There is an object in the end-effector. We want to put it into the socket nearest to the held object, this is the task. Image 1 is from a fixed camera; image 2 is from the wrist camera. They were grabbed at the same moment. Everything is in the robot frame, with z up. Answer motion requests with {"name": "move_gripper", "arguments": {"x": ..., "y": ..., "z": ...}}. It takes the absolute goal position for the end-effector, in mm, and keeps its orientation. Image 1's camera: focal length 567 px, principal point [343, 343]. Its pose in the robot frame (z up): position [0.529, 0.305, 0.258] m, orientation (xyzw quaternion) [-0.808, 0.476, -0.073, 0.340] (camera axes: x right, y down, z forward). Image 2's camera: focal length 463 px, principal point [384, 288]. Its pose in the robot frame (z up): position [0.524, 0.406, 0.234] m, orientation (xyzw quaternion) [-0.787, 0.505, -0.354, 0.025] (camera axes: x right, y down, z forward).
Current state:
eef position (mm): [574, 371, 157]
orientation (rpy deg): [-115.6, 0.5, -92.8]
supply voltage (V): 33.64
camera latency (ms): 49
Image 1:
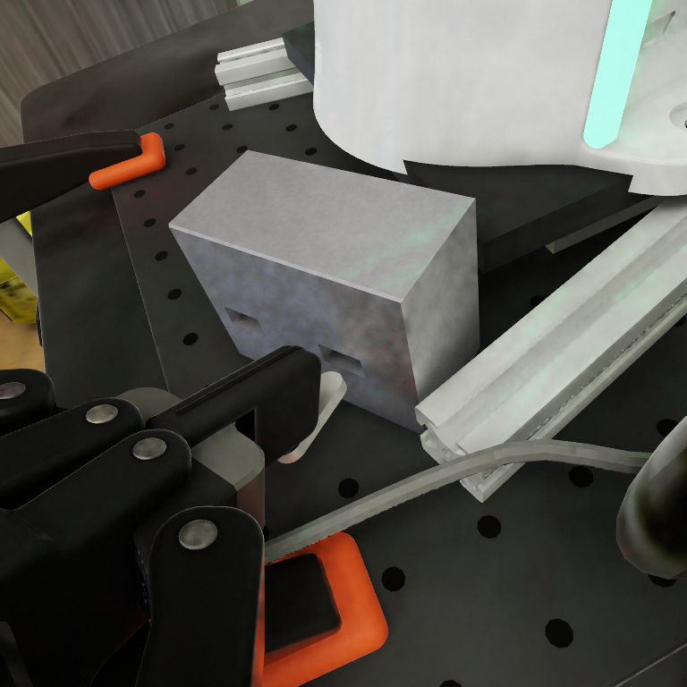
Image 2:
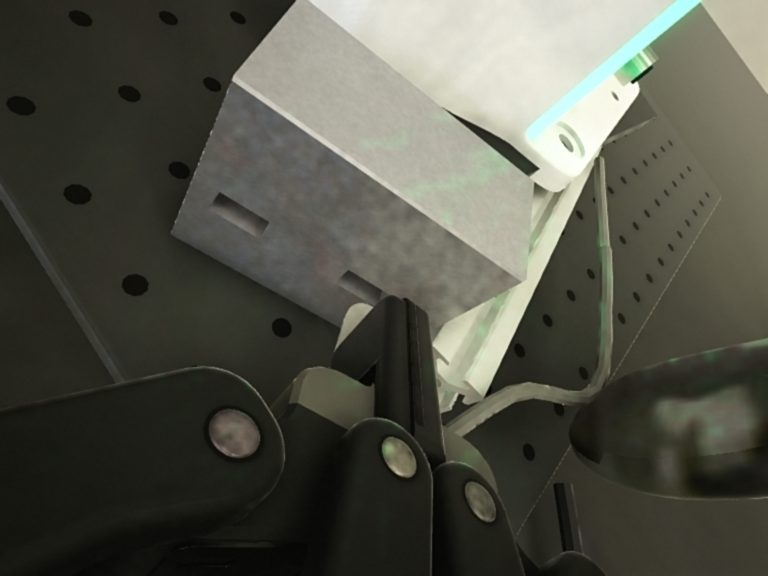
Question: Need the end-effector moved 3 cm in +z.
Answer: {"name": "move_gripper", "arguments": {"x": 574, "y": 371, "z": 187}}
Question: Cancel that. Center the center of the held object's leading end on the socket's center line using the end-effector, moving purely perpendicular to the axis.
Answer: {"name": "move_gripper", "arguments": {"x": 574, "y": 373, "z": 156}}
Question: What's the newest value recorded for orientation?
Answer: [-115.6, 0.5, -92.8]
